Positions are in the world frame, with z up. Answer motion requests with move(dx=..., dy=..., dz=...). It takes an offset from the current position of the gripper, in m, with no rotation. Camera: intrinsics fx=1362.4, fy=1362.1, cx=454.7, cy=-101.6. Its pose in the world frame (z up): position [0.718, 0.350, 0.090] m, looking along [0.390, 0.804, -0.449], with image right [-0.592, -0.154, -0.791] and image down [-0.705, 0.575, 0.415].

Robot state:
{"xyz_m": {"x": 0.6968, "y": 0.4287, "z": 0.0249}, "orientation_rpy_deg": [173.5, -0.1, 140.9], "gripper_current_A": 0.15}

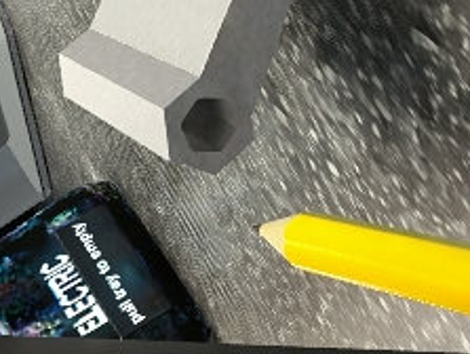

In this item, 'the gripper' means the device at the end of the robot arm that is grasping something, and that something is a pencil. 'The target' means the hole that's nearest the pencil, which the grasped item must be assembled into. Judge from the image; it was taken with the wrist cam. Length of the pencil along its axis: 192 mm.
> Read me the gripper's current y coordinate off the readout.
0.4287 m

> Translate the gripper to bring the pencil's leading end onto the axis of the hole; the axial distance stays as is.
move(dx=0.0050, dy=-0.0045, dz=-0.0065)

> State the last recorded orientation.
[173.5, -0.1, 140.9]
